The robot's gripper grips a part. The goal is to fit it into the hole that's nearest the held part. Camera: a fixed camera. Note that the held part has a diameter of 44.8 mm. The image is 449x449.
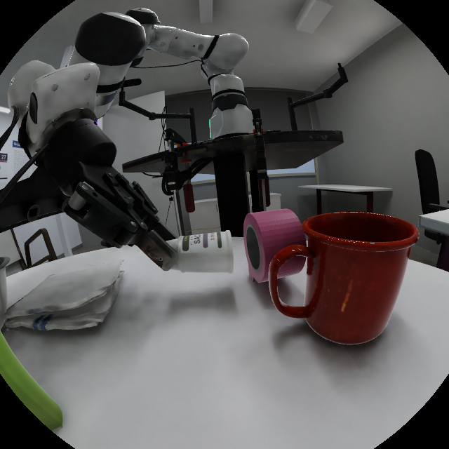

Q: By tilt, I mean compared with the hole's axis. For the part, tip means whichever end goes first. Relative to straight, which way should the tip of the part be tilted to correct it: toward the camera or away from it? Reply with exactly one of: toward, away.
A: away

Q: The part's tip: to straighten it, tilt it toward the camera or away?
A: Away, by 4.4°.

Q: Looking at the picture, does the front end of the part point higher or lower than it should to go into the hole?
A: lower

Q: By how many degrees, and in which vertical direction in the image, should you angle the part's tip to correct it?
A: 4.3° up
